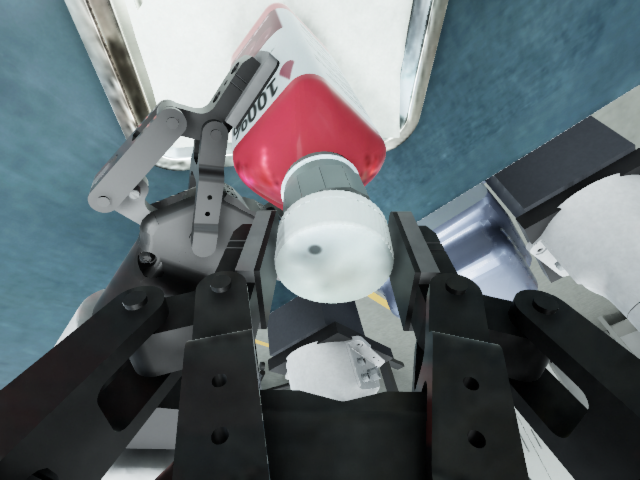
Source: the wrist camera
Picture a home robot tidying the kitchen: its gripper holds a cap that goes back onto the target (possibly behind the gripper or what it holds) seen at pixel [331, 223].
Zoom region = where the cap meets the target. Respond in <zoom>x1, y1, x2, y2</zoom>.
<zoom>230, 150, 420, 340</zoom>
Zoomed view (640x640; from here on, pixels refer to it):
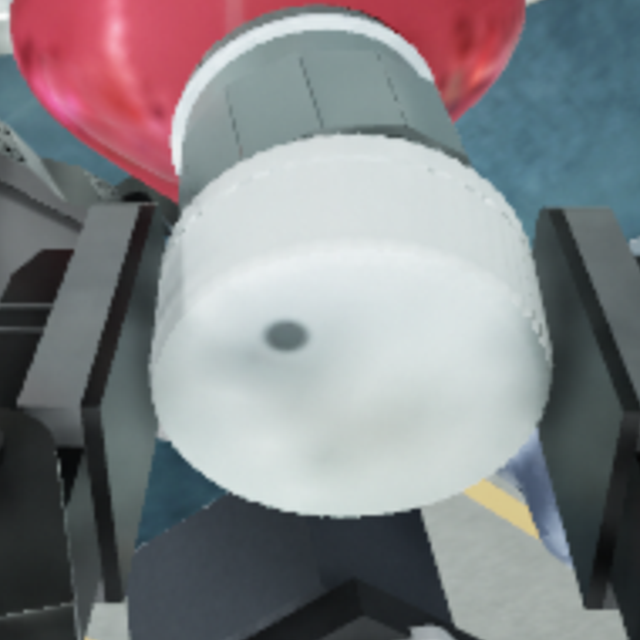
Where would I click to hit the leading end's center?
(345, 283)
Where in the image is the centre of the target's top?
(341, 246)
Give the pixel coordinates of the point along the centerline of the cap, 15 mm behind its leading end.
(350, 382)
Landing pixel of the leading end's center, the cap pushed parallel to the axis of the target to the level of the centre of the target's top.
(335, 246)
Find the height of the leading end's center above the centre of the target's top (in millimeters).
6.0 mm
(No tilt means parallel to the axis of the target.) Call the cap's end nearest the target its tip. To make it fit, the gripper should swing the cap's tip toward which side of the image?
Left
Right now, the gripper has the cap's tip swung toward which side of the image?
Right
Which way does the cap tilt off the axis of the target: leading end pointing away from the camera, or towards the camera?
away
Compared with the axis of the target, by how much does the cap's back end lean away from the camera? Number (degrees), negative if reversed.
-6
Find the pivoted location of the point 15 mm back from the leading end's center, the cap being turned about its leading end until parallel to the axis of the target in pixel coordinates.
(375, 386)
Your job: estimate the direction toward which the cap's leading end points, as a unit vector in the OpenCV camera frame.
[0.00, -0.68, 0.73]
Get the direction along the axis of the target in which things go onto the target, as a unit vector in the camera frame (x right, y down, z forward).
[-0.18, -0.72, 0.67]
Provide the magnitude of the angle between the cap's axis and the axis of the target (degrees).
11 degrees
